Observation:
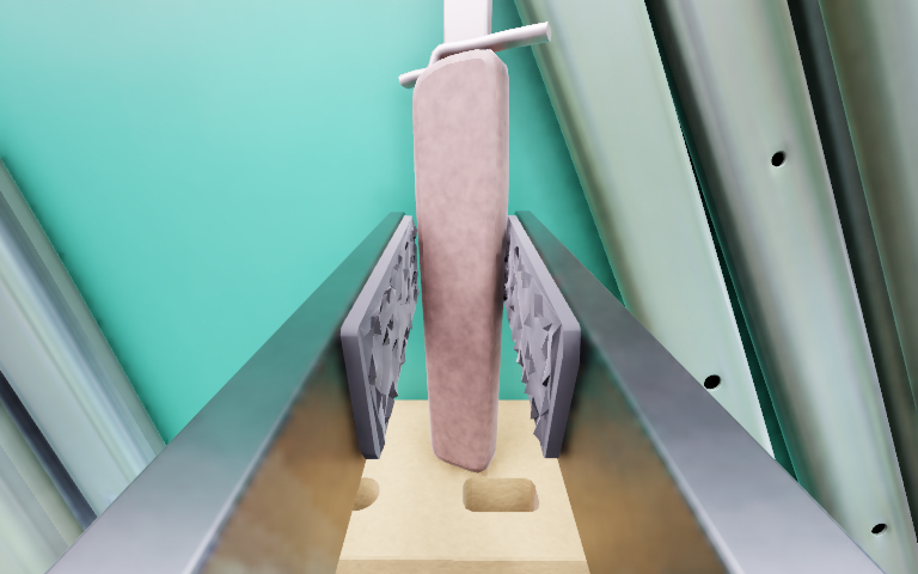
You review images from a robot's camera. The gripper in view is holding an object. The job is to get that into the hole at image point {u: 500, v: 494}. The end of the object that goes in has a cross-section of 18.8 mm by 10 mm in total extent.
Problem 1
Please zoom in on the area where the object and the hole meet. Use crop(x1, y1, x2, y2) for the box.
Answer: crop(280, 174, 680, 574)
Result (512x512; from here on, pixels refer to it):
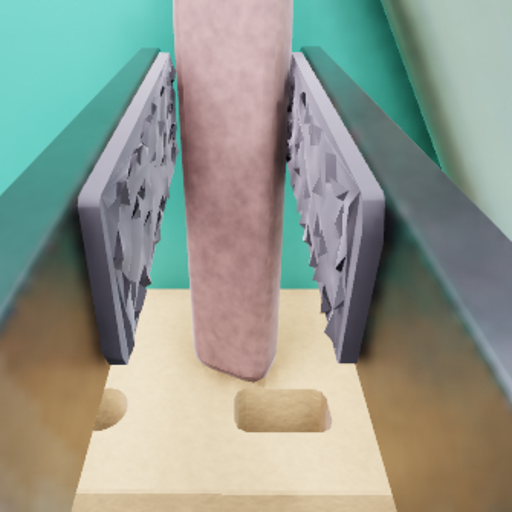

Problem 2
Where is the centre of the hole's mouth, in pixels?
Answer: (281, 409)

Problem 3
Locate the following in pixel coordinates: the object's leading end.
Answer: (235, 364)

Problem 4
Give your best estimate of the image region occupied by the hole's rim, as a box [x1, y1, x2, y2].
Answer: [234, 388, 331, 432]

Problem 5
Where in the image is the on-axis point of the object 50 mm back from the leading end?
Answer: (234, 155)

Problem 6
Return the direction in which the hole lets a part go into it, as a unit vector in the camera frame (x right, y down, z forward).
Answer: [0.01, 0.97, 0.25]

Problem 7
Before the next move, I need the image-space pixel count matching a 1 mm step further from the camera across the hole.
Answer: 4.1

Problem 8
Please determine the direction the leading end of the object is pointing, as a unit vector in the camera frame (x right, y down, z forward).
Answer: [0.01, 0.97, 0.25]

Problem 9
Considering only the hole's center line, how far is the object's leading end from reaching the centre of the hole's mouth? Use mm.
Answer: 0 mm

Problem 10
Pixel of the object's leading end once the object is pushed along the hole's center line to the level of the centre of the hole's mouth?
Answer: (235, 366)

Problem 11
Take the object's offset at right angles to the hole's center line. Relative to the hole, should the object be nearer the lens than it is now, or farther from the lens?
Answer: Nearer

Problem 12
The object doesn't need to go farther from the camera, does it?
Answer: No, it doesn't.

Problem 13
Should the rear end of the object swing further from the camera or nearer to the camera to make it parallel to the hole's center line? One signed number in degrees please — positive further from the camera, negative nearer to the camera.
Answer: 0.5

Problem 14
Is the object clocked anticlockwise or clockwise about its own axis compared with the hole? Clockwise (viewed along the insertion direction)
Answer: Clockwise

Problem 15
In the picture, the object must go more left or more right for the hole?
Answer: More right

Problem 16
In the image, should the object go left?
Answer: No

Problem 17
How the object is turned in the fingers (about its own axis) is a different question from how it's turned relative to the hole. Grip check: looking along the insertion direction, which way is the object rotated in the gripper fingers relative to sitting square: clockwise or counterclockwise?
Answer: Clockwise
